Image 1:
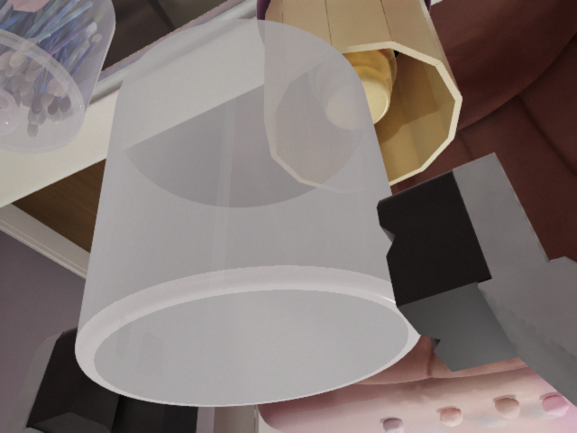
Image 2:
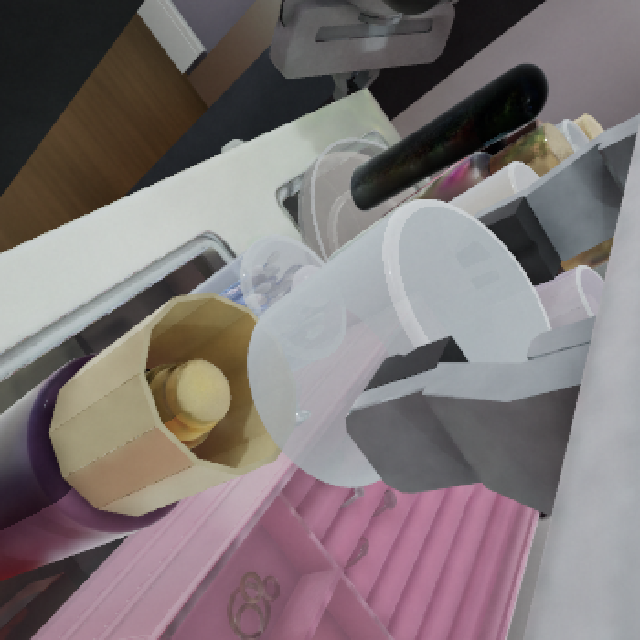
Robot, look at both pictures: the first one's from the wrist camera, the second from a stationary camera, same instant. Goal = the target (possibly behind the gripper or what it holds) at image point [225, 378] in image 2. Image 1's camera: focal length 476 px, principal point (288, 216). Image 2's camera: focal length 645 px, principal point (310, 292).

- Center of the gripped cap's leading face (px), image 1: (245, 132)
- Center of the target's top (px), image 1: (361, 129)
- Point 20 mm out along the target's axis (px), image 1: (373, 199)
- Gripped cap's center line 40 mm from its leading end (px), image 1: (258, 321)
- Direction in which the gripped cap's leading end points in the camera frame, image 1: [-0.10, -0.81, 0.58]
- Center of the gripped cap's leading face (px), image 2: (332, 385)
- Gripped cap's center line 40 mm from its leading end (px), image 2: (456, 314)
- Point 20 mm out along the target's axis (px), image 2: (282, 346)
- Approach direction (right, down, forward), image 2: [-0.67, 0.41, 0.62]
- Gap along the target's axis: 8.2 mm
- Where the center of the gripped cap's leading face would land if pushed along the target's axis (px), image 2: (310, 396)
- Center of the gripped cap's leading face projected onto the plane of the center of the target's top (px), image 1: (246, 105)
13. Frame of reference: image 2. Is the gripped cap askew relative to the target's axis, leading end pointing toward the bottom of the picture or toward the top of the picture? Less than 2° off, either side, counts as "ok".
Down
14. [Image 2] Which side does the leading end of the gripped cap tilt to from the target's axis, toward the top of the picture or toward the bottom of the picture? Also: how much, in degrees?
Down, 3.5°
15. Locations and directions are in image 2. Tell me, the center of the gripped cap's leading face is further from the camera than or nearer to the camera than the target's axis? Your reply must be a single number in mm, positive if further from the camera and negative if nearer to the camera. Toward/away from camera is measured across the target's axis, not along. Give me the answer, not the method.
22.5
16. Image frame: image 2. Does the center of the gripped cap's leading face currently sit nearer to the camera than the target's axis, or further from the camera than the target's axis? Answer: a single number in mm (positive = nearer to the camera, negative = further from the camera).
-22.5
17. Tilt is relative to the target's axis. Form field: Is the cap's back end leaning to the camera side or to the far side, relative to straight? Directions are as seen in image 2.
The back end leans 3.8° to the camera side.
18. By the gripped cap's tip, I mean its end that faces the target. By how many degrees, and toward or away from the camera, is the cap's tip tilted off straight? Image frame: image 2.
3.8 degrees, away from the camera.
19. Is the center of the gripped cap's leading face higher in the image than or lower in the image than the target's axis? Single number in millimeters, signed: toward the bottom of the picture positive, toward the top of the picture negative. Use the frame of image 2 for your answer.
12.9
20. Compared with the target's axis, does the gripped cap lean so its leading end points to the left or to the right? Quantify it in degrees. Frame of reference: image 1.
Left, 4.2°
